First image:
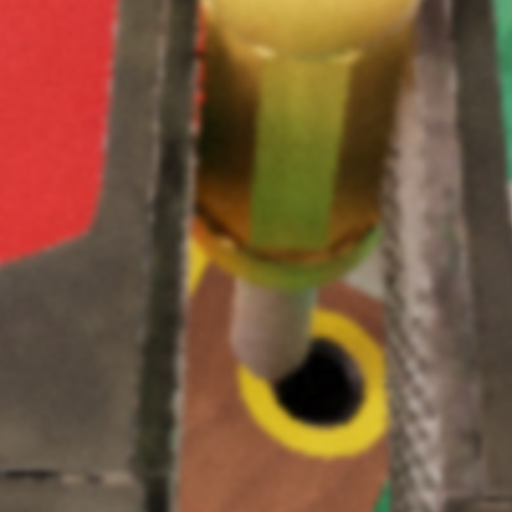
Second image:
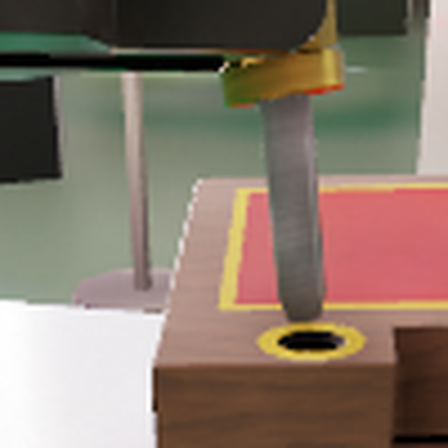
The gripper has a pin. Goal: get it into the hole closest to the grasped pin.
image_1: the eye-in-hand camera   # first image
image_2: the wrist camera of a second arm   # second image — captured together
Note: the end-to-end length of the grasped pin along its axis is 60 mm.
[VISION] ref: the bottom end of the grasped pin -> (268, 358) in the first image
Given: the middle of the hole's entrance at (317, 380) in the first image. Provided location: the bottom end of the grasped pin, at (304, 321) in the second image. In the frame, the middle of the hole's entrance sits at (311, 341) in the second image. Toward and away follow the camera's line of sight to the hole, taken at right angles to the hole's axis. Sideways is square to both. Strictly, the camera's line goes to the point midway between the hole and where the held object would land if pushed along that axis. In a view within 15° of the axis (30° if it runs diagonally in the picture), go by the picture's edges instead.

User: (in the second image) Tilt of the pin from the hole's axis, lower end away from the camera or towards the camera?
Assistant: towards
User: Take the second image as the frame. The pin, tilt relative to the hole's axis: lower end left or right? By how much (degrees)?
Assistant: 7.3 degrees right
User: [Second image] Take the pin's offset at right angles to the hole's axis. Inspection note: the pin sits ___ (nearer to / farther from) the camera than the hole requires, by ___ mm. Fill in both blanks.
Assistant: Farther from, 4 mm
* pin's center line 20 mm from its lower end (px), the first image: (282, 231)
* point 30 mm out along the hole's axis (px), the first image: (451, 177)
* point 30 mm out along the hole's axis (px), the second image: (319, 54)
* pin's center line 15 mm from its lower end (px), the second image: (292, 185)
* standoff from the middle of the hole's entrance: 1 mm
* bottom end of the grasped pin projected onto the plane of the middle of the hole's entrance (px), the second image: (304, 329)
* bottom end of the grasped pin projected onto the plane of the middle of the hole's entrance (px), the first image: (265, 364)
